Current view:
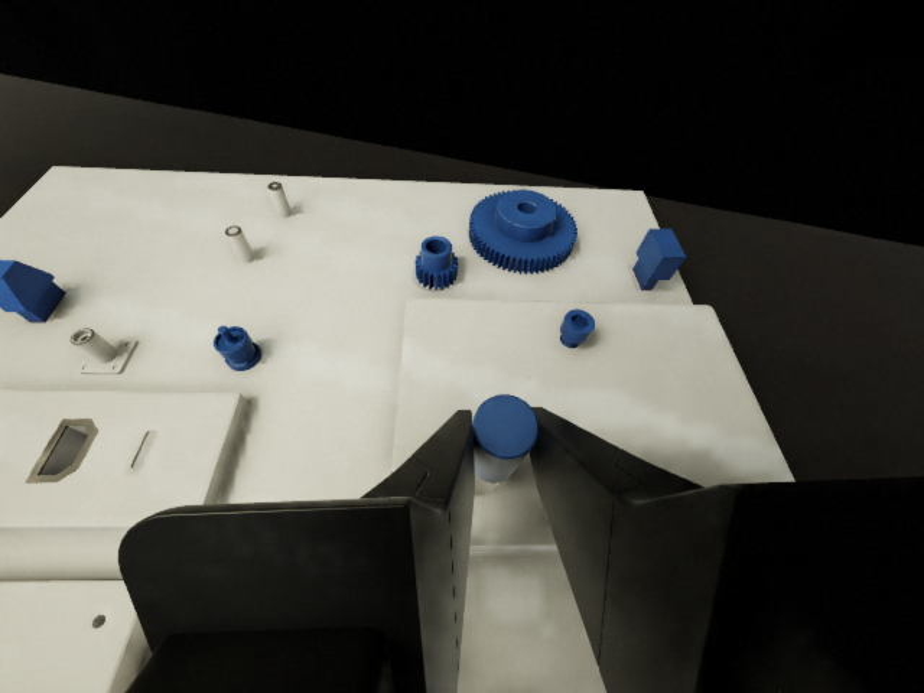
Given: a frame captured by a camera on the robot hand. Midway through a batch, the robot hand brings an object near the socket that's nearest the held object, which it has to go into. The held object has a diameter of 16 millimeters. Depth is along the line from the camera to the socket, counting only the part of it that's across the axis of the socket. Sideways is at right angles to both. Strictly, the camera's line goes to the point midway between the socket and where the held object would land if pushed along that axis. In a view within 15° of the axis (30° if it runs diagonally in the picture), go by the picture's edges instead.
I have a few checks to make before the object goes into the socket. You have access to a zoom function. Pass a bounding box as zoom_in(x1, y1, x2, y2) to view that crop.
zoom_in(380, 320, 590, 530)
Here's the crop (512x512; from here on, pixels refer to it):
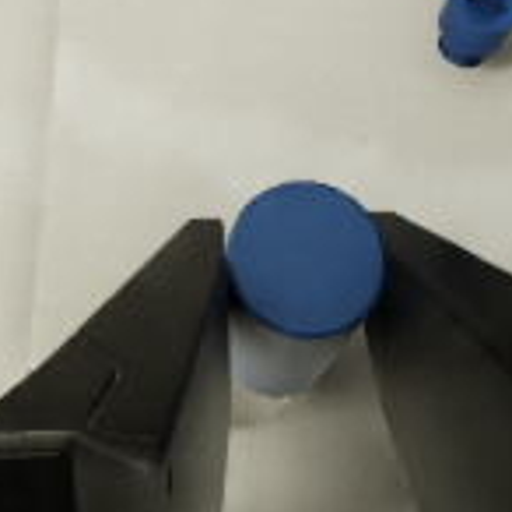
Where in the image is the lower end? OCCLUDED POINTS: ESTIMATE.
(275,340)
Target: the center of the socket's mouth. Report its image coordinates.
(238,367)
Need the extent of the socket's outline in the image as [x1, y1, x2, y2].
[181, 312, 294, 427]
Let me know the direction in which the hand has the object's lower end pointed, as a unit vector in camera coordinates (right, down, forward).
[0.01, 0.44, 0.90]
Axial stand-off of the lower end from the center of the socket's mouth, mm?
4 mm
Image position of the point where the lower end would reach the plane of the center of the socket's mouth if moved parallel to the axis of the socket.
(272,347)
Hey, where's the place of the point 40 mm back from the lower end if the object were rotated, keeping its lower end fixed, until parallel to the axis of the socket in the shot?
(318,231)
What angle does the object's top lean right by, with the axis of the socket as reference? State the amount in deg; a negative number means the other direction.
-1
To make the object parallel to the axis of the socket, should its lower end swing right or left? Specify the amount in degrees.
Left, 1°
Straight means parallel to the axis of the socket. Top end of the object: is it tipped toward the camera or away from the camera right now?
toward
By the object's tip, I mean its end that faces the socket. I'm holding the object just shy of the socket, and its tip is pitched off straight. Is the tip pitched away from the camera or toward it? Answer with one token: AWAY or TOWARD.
AWAY
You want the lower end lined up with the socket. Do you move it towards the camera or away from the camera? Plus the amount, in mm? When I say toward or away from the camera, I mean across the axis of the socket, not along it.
Towards, 5 mm
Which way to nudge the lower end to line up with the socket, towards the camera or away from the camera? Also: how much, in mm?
Towards, 5 mm
